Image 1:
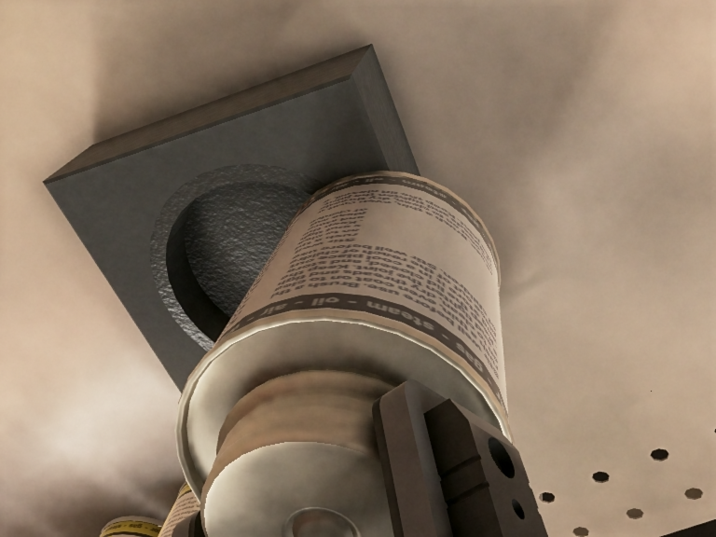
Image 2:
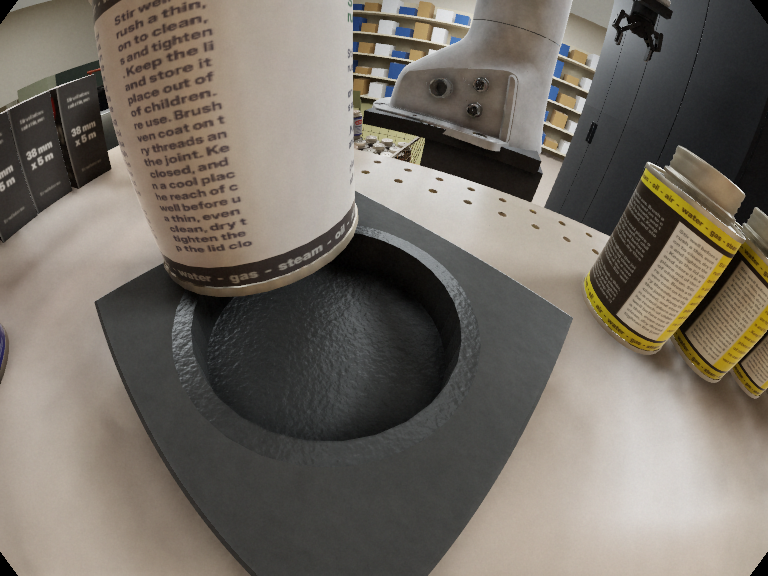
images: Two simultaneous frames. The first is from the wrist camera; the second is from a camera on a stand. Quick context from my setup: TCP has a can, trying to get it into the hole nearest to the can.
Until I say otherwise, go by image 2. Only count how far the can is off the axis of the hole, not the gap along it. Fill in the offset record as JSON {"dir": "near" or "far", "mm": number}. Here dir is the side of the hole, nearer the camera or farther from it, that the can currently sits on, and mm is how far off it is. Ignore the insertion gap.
{"dir": "far", "mm": 34.1}

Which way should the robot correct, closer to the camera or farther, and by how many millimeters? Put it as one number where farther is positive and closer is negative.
-34.1 mm

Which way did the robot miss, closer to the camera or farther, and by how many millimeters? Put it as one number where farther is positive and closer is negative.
+34.1 mm

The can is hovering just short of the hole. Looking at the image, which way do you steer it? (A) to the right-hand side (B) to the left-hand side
A

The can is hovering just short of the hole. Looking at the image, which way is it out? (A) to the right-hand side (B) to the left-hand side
B

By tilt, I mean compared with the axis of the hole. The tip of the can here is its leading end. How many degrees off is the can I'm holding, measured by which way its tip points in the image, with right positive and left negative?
7.0°

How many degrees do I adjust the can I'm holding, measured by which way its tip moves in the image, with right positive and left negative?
-7.0°

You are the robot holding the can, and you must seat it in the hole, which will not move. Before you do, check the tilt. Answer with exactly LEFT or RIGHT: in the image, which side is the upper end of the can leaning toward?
LEFT
